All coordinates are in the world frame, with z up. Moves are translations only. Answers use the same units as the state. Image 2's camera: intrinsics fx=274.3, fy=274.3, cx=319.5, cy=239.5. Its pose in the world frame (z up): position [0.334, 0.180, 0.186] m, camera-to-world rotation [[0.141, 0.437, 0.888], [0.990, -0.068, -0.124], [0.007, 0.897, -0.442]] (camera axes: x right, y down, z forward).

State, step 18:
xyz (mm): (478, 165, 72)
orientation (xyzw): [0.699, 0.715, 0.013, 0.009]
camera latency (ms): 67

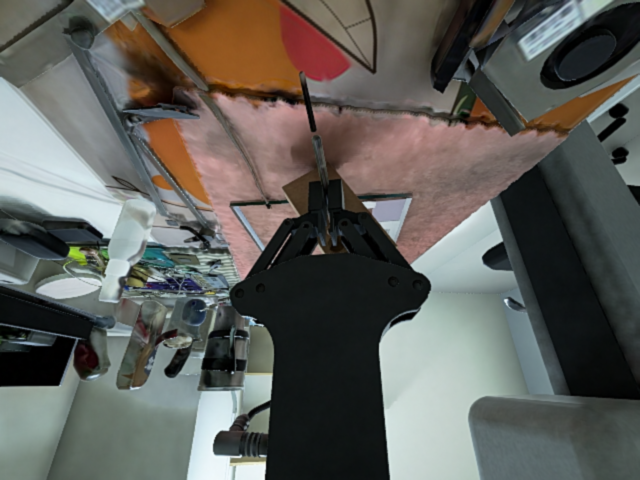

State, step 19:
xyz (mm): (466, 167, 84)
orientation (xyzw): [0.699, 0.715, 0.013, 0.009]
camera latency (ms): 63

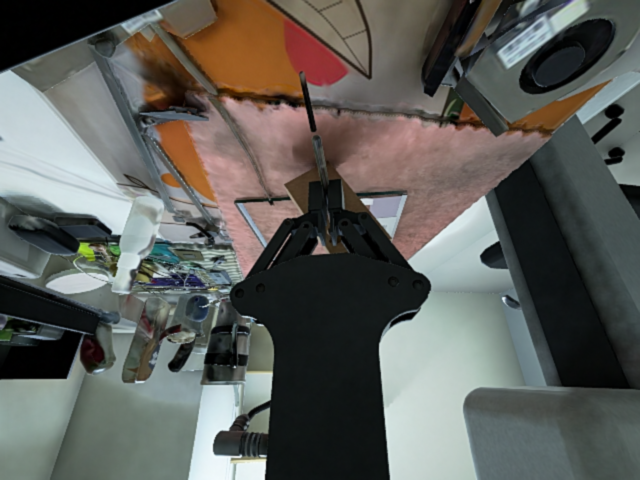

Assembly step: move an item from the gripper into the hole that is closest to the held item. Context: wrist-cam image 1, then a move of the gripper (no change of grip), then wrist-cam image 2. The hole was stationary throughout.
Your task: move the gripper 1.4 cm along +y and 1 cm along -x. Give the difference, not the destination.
(-10, 14, 0)

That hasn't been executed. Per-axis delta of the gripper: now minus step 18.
(-12, 2, 12)
